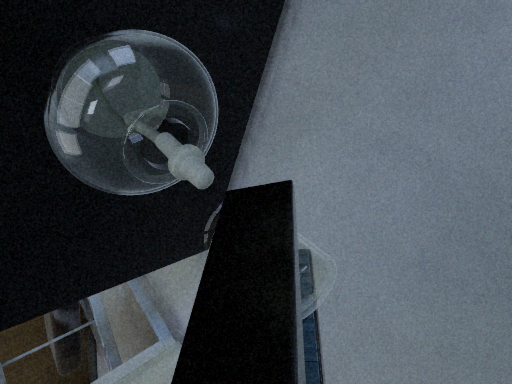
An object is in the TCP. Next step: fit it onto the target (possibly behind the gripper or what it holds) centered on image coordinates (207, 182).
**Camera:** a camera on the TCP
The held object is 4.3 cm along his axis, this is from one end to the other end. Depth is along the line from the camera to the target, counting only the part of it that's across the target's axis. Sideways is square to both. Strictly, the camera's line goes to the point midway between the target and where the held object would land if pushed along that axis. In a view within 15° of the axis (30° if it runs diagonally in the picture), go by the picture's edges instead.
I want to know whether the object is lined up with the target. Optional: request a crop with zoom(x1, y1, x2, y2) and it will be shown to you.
zoom(140, 130, 300, 290)
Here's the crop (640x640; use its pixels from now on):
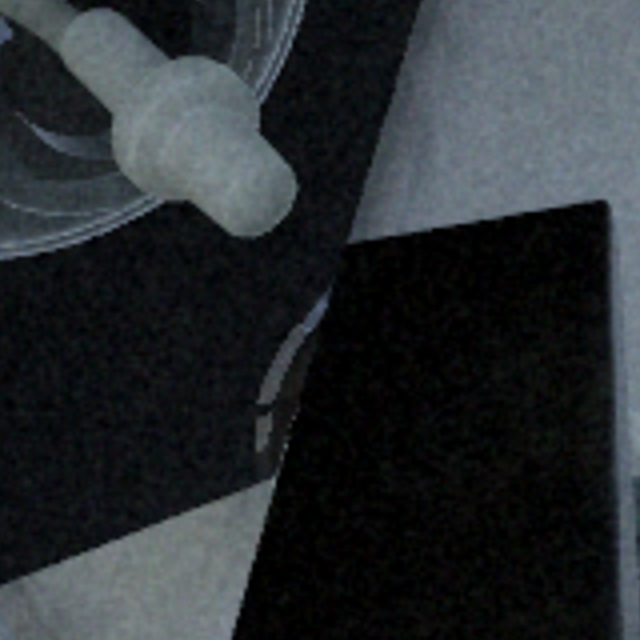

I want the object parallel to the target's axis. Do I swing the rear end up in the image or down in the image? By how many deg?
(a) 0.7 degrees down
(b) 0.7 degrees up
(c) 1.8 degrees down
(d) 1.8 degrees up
c

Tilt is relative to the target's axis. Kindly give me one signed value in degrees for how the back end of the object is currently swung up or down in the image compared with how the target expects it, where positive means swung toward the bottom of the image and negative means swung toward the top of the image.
-1.8°

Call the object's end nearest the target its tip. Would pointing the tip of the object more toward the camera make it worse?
No

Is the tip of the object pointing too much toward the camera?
No

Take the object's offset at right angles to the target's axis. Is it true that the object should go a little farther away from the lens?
No

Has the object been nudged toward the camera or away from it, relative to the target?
Away from it

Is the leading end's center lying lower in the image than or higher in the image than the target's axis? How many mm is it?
3.5 mm lower

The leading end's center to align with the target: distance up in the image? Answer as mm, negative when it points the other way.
+3.5

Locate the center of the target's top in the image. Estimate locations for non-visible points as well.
(269, 209)

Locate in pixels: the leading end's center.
(404, 388)

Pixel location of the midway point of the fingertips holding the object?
(532, 412)

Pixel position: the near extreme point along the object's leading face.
(309, 300)

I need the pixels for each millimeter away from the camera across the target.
5.7

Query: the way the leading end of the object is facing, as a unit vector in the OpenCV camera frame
[-0.57, -0.40, 0.71]

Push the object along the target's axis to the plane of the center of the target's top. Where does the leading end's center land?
(259, 243)

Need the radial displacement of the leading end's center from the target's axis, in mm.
4.6

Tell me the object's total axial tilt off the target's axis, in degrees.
15.6
